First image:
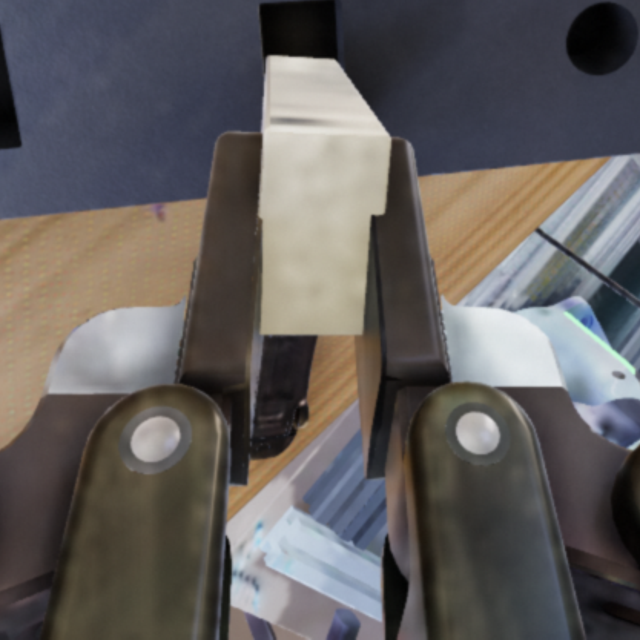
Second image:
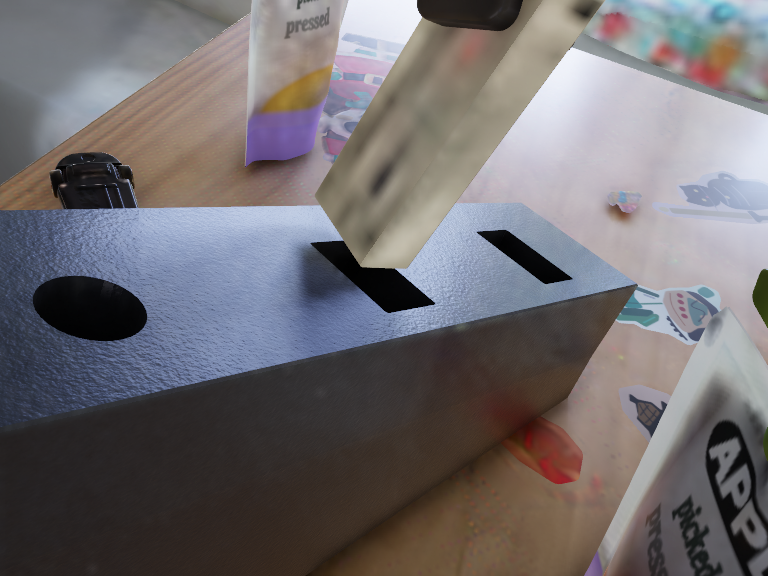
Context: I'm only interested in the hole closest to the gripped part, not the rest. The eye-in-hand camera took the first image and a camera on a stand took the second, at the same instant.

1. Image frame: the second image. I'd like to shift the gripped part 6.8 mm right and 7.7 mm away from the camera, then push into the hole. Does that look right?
No. That move goes the wrong way. Swing the gripped part's back end 8° left and 6° away from the camera, pivoting on its leading end. Turn it 8° counterclockwise, as seen from its back end. Move the gripped part 6.8 mm right and 7.7 mm toward the camera. Then slide it straight in.
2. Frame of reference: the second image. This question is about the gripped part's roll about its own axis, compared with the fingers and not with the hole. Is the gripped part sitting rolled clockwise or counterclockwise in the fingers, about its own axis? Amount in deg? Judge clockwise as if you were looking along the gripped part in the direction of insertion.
Clockwise, 1°
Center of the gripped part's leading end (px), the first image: [297, 114]
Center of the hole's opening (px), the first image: [303, 62]
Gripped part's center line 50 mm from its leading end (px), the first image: [311, 181]
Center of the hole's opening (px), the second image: [372, 273]
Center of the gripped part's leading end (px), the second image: [359, 232]
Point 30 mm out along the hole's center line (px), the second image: [425, 159]
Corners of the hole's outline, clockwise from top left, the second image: [309, 242], [360, 239], [436, 304], [387, 313]
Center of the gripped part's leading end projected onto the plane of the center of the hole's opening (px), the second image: [352, 249]
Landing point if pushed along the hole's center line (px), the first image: [296, 106]
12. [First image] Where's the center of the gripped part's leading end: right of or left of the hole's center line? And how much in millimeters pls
Left, 3.3 mm
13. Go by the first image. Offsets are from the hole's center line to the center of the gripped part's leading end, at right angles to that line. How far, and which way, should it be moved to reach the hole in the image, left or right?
3.3 mm right
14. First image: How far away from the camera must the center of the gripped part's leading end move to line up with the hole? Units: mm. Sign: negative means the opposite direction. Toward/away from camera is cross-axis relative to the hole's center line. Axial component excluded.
-9.7
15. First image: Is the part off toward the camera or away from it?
away
